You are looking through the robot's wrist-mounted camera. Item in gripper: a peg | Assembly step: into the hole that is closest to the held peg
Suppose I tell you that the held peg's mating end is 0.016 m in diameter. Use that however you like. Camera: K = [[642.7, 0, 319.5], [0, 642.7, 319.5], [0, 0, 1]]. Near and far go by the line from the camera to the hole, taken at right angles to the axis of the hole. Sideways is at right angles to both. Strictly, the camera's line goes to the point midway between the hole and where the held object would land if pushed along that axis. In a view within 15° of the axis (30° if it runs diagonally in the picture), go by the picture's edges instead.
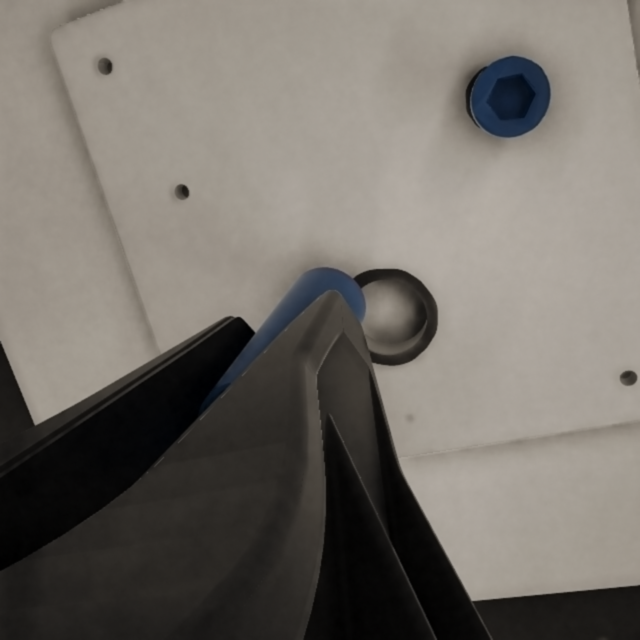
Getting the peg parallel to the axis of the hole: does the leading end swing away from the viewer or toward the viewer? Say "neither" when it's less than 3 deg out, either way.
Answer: Away
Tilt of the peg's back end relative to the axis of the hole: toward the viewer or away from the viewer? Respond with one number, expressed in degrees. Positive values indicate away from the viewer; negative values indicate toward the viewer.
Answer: 5.7
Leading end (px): (327, 304)
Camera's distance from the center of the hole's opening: 14.0 cm
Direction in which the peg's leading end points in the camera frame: [0.22, -0.37, 0.90]
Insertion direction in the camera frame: [0.19, -0.28, 0.94]
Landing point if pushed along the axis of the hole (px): (335, 292)
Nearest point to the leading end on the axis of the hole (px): (382, 332)
